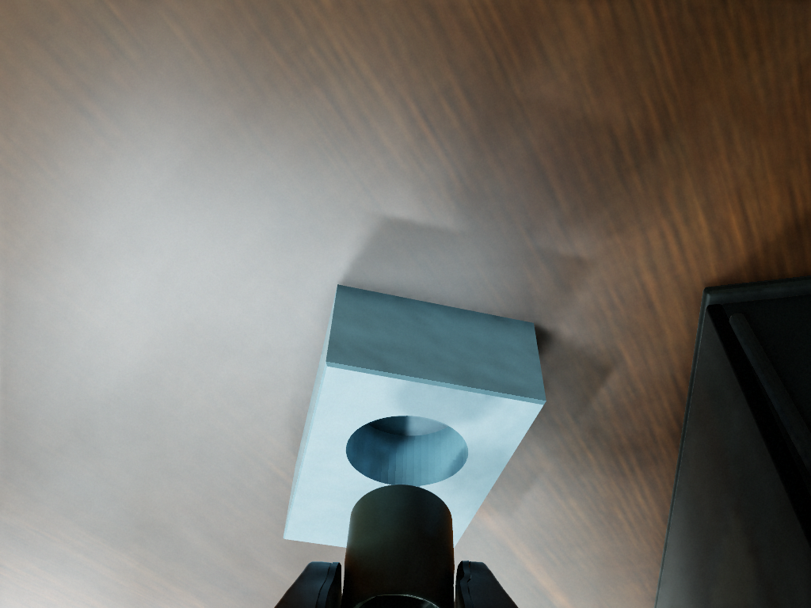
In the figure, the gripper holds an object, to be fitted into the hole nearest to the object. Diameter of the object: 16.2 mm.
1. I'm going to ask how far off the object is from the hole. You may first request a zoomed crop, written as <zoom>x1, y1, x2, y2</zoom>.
<zoom>250, 308, 550, 608</zoom>
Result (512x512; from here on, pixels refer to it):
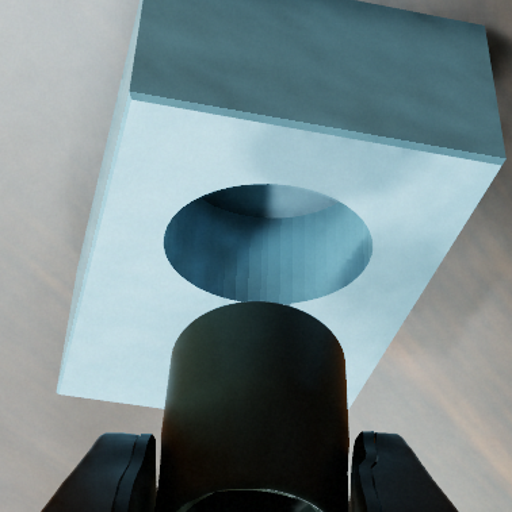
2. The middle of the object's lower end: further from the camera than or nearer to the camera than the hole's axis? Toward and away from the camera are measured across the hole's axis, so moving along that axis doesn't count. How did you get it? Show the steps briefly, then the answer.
Leading end at (258, 362), hole at (267, 248)
Gap along the axis ≈ 14.1 mm
Pushed straight in, it lands at (262, 234)
Its miss has a component of 13.8 px nearer to the camera
Scale that way ≈ 5.65 px/mm
Offset = 13.8 / 5.65 = 2.4 mm
Answer: nearer
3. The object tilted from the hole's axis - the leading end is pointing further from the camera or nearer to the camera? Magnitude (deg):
15° further
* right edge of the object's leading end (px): (345, 365)
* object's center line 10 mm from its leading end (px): (254, 452)
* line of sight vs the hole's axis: 56°
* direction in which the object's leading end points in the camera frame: [0.02, -0.47, 0.88]
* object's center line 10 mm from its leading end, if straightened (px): (254, 469)
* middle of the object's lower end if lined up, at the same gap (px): (264, 375)
